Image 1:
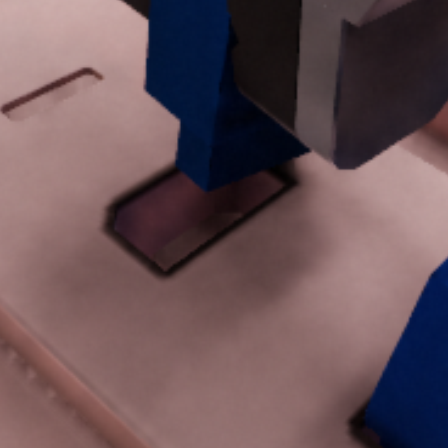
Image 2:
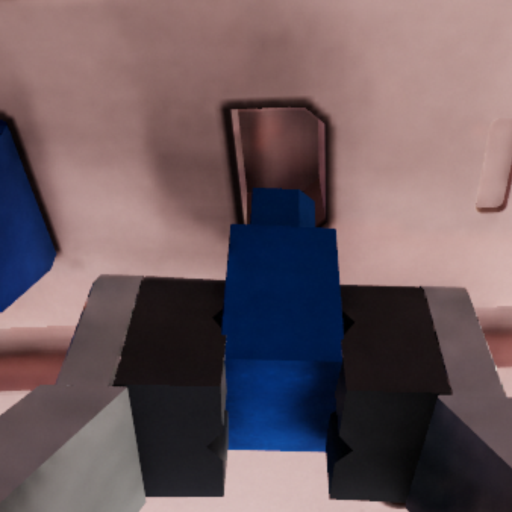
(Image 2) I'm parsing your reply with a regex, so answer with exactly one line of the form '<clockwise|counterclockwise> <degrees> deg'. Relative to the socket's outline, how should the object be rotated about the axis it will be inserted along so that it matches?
counterclockwise 5 deg
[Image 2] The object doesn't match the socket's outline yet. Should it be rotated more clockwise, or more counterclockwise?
It should be rotated more counterclockwise.
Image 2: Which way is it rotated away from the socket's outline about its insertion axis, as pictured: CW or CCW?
CW
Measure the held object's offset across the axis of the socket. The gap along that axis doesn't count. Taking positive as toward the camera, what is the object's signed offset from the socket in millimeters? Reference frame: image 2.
-6.6 mm
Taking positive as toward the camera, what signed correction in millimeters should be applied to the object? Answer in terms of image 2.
+6.6 mm
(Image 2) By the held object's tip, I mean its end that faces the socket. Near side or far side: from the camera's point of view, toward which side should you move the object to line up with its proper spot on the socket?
Near side
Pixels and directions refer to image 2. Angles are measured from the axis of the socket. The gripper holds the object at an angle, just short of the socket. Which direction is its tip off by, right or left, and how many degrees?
Right, 2 degrees
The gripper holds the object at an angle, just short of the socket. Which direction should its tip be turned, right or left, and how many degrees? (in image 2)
Left, 2 degrees
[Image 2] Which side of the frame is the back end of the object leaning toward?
Left
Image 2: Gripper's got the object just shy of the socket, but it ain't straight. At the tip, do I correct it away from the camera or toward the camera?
Away
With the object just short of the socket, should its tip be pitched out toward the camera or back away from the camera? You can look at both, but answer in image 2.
Back away from the camera
